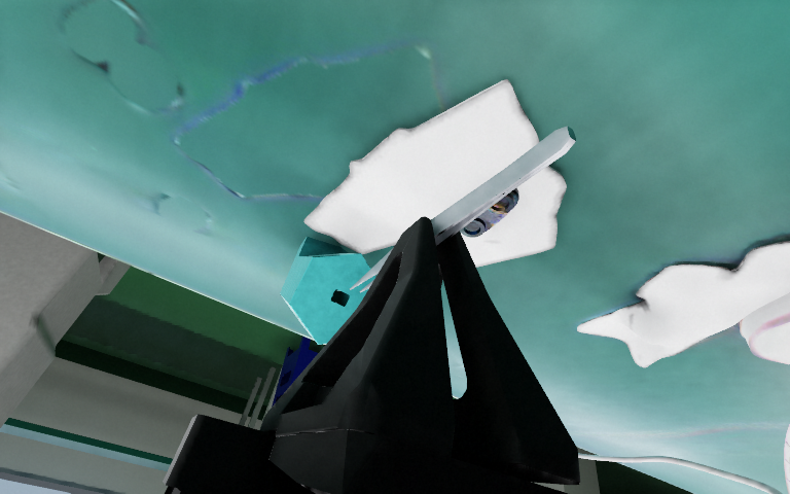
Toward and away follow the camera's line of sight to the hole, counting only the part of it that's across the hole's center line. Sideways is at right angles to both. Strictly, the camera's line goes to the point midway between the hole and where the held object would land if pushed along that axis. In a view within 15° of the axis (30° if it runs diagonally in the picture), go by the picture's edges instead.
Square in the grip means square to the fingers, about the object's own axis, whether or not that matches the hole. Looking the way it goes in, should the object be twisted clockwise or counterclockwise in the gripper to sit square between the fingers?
It should be twisted clockwise in the gripper.

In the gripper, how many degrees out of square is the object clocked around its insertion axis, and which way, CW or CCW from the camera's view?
9° CCW

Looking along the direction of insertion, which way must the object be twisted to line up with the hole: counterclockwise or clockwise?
clockwise

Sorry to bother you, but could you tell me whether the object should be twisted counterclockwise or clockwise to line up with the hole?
Clockwise

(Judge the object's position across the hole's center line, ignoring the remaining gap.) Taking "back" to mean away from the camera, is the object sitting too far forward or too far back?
too far back

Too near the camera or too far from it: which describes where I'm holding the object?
Too far from it.

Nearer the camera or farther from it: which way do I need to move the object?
Nearer the camera.

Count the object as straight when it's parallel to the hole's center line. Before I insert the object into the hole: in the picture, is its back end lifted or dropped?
Lifted

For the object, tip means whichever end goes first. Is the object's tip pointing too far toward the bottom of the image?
Yes

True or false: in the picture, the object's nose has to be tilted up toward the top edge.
True

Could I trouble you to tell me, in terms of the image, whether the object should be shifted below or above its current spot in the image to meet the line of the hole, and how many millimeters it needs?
Below, 5.6 mm

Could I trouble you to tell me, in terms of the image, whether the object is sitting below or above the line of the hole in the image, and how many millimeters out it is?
Above, 5.6 mm

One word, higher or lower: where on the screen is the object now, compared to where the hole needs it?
higher

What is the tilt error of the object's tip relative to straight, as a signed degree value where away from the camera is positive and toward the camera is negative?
-3°

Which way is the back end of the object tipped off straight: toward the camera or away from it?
The back end is tipped away from the camera.
